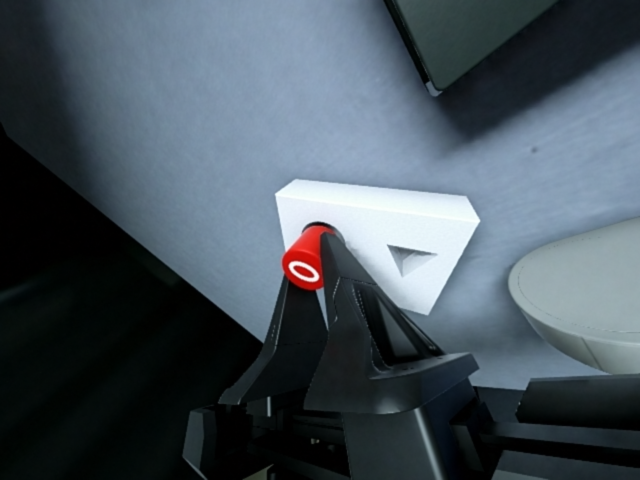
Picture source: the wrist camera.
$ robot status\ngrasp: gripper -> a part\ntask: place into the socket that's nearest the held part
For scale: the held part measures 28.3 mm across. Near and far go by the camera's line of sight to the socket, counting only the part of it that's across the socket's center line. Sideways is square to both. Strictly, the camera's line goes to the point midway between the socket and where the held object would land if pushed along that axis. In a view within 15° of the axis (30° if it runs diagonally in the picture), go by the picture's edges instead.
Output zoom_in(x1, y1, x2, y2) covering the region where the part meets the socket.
zoom_in(260, 180, 360, 280)
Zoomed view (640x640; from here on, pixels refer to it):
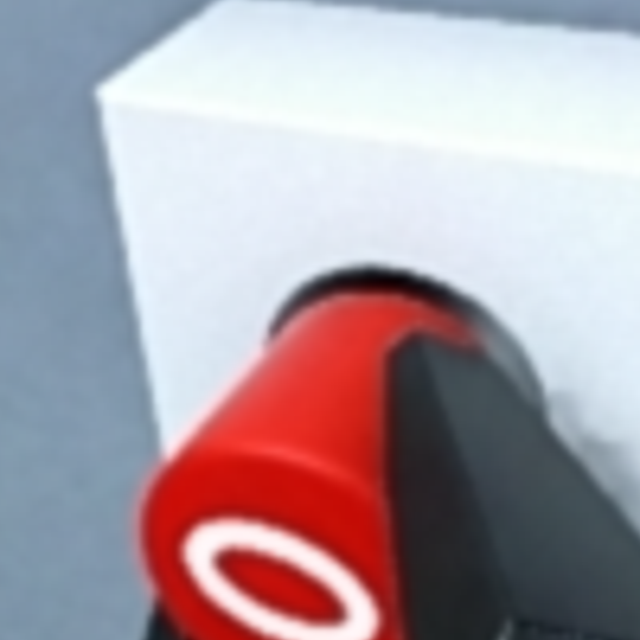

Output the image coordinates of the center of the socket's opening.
x=400, y=396

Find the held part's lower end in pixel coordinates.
x=393, y=412

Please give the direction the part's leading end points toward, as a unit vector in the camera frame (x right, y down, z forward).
[0.35, -0.50, 0.79]

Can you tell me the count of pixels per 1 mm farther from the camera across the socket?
7.0

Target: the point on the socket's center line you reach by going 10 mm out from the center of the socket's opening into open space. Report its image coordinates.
x=366, y=454

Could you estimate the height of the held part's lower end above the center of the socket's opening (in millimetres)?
3

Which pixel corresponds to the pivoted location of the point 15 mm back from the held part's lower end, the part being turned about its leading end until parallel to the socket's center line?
x=338, y=505

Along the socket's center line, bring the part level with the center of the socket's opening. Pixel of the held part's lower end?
x=403, y=395
